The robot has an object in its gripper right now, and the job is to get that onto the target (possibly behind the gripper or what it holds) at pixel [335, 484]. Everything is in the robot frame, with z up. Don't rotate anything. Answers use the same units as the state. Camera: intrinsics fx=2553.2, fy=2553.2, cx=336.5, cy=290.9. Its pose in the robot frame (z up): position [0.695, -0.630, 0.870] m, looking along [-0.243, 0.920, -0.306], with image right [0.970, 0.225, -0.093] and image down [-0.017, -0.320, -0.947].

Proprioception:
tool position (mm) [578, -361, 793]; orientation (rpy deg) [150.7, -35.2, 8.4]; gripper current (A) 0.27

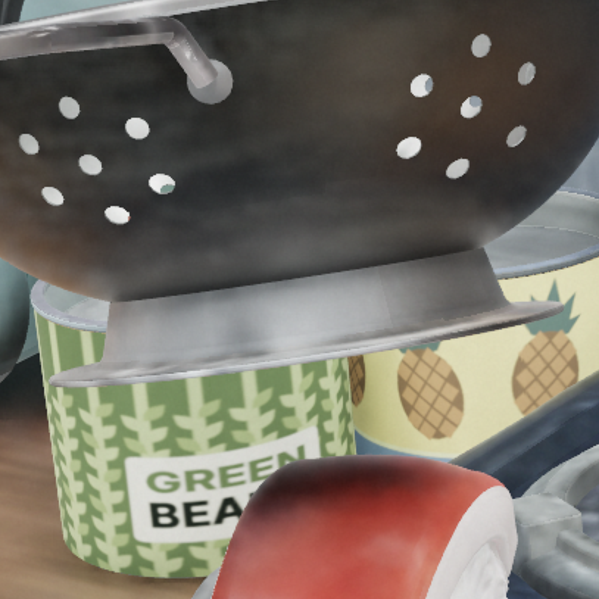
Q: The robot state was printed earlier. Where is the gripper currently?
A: [578, -361, 793]
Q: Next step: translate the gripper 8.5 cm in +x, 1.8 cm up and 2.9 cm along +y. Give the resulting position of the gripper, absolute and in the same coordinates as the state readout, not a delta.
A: [663, -332, 811]
